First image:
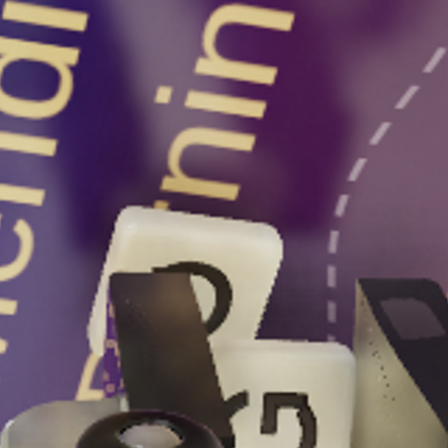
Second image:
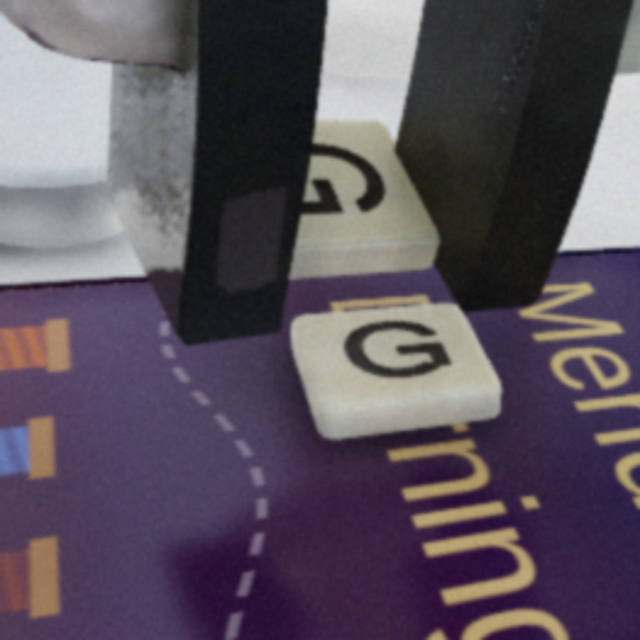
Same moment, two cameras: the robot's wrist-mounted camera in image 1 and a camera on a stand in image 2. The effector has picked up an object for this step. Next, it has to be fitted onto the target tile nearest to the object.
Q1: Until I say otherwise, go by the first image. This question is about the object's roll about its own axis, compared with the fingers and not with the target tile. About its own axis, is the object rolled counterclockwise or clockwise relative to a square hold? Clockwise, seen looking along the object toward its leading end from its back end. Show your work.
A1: Across its leading end, its midline runs from (170, 417) to (344, 425)
Square in the fingers, that would run from (170, 420) to (344, 423)
So it's rolled about 2° clockwise
Answer: clockwise
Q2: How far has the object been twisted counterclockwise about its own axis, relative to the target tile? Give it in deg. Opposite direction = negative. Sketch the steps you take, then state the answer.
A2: Across its leading end, its midline runs from (170, 417) to (344, 425)
Matched to the target tile, that would run from (172, 406) to (342, 436)
So it's rolled about 8° counterclockwise
Answer: 8
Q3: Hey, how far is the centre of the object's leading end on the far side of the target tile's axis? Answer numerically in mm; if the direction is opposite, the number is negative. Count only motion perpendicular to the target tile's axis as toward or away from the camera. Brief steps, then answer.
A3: The first image: leading end at (257, 421), target tile at (186, 302)
The second image: leading end at (317, 209), target tile at (395, 348)
Let g be the gap along the axis, d the offset away from the first image's camera, and s the offset to the right in the first image
s ≈ 3.9 mm
In the first image it looks 14.7 mm out along the axis: 0.59 g + 0.81 d - 0.01 s = 14.7
In the second image it looks 14.3 mm out along the axis: 0.84 g + 0.41 d - 0.35 s = 14.3
Solving: g = 15.2 mm, d = 7.2 mm
Answer: 7.2
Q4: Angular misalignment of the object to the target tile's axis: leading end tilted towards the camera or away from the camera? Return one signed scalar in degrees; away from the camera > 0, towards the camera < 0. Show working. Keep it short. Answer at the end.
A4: If it were straight, the object would be seen about 41° from end-on
It's seen about 23° from end-on
Its back end leans 41 - 23 = 18° towards the camera, so its leading end points away from the camera
Answer: 18
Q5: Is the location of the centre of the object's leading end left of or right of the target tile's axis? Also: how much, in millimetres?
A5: right, 3.9 mm
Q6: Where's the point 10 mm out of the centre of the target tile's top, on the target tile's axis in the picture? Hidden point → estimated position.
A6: (200, 354)
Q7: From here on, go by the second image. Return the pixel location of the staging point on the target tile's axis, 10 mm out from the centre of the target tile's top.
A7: (395, 269)
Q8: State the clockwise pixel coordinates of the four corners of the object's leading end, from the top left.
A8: (191, 147), (379, 147), (439, 269), (245, 284)
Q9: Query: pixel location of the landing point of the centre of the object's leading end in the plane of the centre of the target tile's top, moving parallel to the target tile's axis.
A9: (322, 333)
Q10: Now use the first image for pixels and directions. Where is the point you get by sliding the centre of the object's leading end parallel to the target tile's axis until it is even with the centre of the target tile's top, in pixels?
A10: (232, 340)
